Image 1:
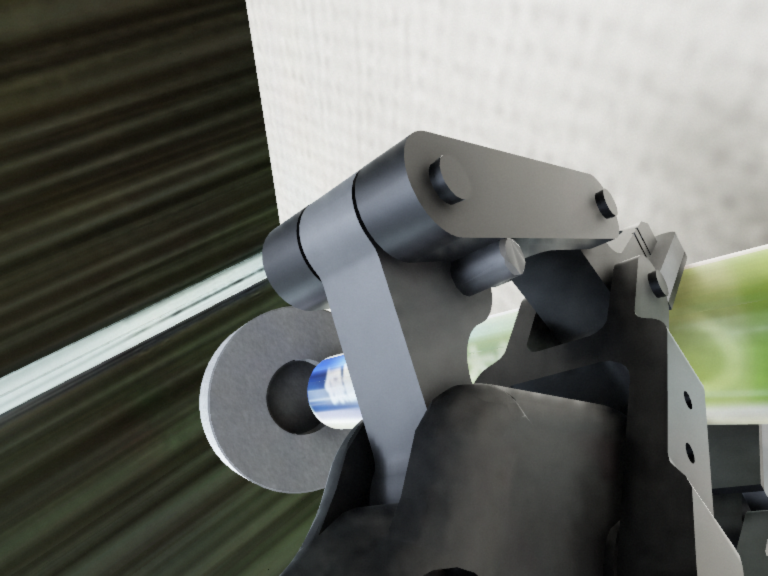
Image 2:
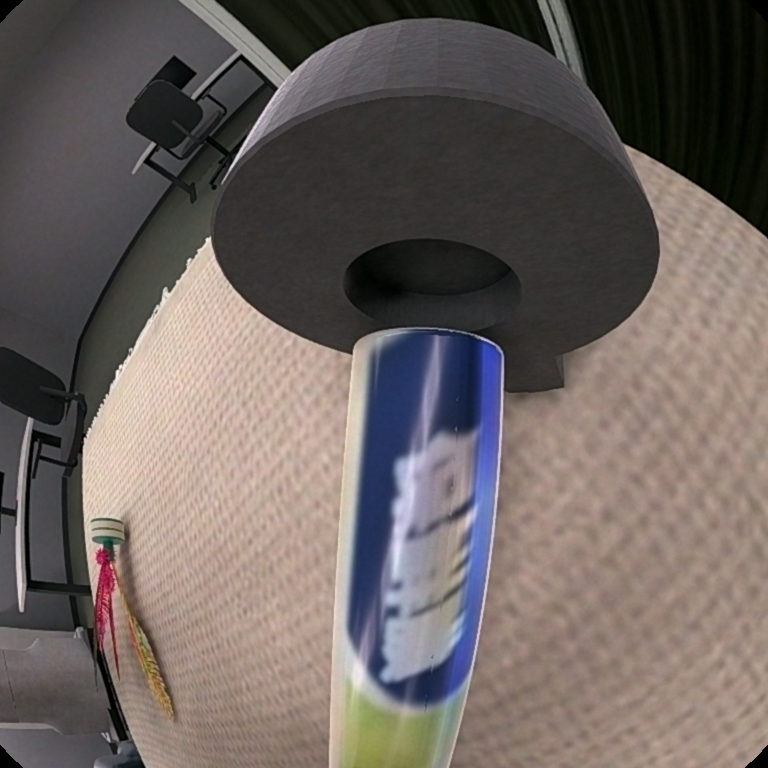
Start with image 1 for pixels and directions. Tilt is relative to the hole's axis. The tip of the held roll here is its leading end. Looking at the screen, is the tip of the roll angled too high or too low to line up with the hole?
Too low
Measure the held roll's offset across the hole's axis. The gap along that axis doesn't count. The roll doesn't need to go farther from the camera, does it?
No, it doesn't.
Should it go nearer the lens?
Yes
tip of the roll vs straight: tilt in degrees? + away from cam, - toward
-7°
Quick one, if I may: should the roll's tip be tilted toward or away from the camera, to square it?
Away
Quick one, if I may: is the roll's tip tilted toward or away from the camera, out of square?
Toward
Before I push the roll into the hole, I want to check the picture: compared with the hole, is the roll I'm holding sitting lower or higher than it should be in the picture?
higher
